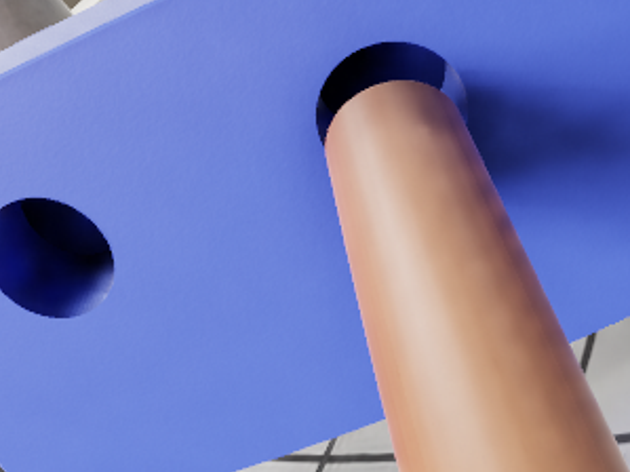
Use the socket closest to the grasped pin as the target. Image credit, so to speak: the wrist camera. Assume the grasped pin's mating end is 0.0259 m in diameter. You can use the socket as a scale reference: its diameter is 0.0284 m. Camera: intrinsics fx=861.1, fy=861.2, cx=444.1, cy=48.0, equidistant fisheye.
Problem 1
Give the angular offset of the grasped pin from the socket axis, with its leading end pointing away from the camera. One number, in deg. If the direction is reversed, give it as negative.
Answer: -12

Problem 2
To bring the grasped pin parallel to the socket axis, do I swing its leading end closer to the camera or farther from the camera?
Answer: Farther

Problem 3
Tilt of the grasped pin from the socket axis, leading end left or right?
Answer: Left

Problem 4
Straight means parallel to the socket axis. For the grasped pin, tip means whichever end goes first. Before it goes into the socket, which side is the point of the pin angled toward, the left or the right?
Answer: It's angled toward the left.

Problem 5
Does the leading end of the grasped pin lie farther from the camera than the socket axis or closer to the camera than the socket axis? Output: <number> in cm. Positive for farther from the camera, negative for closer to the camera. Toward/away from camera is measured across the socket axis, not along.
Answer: 0.36

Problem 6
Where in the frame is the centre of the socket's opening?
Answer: (392, 114)

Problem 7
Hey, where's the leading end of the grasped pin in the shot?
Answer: (394, 138)

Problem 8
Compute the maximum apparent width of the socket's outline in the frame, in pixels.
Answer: 153

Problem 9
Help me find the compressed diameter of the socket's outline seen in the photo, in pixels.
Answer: 141

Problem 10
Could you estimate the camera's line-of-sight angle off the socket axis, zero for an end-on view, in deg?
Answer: 22

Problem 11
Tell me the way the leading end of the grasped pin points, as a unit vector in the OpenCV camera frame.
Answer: [-0.23, -0.46, 0.86]

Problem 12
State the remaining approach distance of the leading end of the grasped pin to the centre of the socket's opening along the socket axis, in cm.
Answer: 0.25 cm

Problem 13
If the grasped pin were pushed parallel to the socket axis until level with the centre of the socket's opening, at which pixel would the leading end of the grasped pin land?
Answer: (392, 133)

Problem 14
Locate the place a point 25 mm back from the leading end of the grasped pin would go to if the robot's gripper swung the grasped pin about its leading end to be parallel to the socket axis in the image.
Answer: (410, 200)
